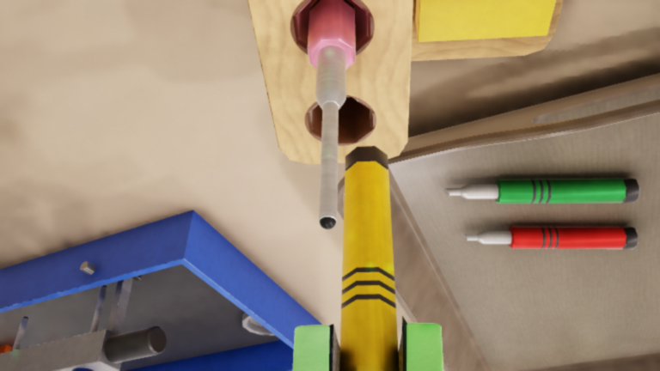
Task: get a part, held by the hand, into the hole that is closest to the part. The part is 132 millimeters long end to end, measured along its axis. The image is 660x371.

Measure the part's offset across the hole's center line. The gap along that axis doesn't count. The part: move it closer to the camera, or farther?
Farther

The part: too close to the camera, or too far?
Too close

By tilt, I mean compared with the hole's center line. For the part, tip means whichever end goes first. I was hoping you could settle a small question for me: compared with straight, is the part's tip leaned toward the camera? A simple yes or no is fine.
No

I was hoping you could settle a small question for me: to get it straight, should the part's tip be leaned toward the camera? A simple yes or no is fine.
Yes

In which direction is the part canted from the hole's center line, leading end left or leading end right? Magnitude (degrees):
Right, 1 degree
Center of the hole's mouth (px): [340, 121]
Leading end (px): [366, 160]
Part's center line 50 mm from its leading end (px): [368, 291]
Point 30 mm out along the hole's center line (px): [339, 190]
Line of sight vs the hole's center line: 45 degrees
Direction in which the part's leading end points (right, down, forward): [0.04, -0.69, 0.73]

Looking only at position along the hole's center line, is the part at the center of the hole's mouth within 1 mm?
No
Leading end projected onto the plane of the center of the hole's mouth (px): [365, 112]
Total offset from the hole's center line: 9.3 mm
